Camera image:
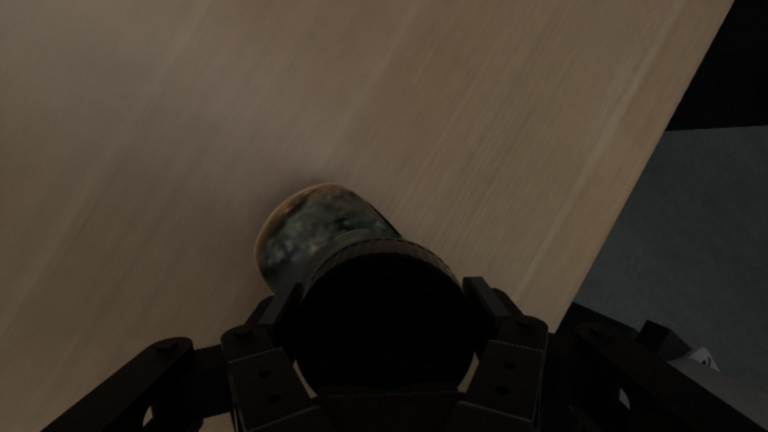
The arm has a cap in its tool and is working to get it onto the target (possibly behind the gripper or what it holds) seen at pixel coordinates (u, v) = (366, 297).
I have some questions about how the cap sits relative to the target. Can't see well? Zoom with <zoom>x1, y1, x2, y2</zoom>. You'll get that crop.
<zoom>280, 110, 540, 370</zoom>
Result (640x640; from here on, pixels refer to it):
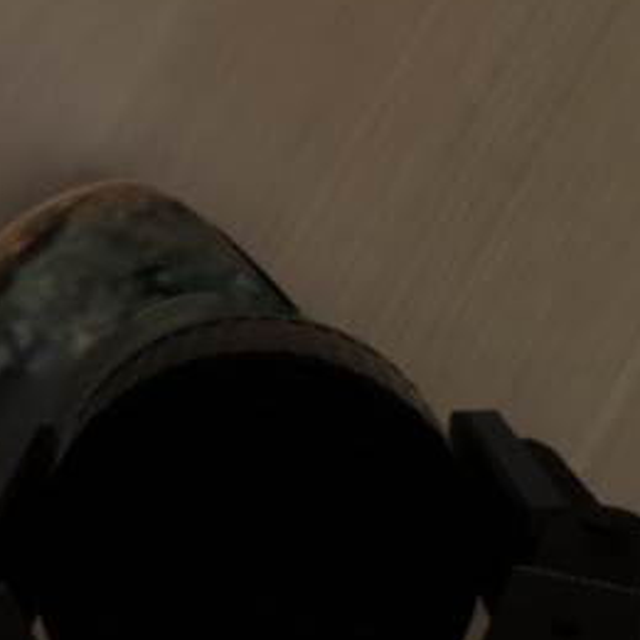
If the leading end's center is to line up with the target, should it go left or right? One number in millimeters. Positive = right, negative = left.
0.2
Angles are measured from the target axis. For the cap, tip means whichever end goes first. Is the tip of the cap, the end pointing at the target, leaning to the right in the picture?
Yes
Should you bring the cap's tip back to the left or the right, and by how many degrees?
The left, 20°
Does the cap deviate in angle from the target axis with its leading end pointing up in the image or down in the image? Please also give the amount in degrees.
up, 1°
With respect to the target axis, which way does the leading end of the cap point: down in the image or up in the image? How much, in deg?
up, 1°
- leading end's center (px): (256, 506)
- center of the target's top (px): (214, 460)
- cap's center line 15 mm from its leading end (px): (258, 552)
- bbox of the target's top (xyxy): [39, 291, 367, 622]
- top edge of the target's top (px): (212, 290)
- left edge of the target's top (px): (38, 484)
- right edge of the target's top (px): (368, 439)
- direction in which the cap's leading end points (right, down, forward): [-0.02, -0.18, 0.98]
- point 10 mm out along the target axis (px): (232, 480)
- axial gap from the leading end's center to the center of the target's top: 21.7 mm
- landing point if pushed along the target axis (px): (213, 459)
